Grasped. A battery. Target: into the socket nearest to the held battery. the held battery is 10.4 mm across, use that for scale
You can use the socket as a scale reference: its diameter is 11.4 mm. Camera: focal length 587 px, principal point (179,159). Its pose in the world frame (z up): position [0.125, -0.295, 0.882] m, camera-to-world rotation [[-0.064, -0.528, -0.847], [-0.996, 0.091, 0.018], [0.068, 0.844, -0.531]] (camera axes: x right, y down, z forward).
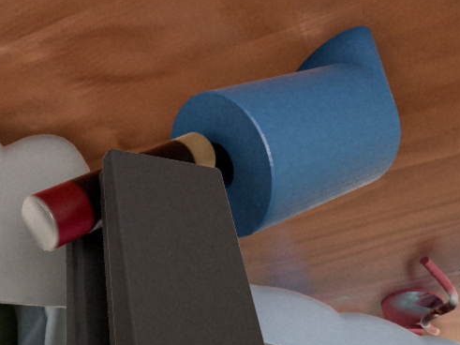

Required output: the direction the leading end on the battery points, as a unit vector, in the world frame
[-0.46, -0.69, -0.56]

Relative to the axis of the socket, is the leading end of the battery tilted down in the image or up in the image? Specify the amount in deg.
5° up

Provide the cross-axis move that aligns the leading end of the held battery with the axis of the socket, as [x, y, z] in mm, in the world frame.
[-2.5, -0.4, 3.1]

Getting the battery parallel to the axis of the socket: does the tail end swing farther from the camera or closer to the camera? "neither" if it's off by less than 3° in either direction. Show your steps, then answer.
If it were straight, the battery would be seen about 51° from end-on
It's seen about 45° from end-on
Its tail end leans 51 - 45 = 6° closer to the camera, so its leading end points farther from the camera
Answer: Farther

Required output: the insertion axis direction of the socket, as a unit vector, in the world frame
[-0.44, -0.78, -0.46]

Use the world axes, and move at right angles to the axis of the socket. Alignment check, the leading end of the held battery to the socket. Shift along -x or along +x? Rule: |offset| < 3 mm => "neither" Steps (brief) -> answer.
Move down in the image ≈ 3.9 mm, along [-0.51, -0.20, 0.84]
Move farther from the camera ≈ 0.6 mm, along [-0.74, 0.60, -0.31]
x: 3.9 × -0.51 + 0.6 × -0.74 = -2.4 mm
Answer: neither

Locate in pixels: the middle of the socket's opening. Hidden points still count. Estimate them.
(216,166)

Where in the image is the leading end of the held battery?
(203,152)

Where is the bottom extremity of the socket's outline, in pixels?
(223,190)

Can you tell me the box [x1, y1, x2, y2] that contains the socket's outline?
[199, 142, 233, 190]

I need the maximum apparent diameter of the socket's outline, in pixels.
49

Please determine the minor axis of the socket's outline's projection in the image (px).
32

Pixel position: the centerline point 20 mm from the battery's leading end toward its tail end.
(139,180)

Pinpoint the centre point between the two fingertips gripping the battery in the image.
(141,191)

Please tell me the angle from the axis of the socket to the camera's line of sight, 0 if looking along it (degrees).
50

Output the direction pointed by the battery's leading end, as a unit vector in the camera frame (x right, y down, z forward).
[0.67, -0.29, 0.68]

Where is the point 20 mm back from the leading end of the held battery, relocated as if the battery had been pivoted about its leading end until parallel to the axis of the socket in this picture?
(130,173)

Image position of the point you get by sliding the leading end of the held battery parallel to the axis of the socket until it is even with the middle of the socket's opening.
(212,149)
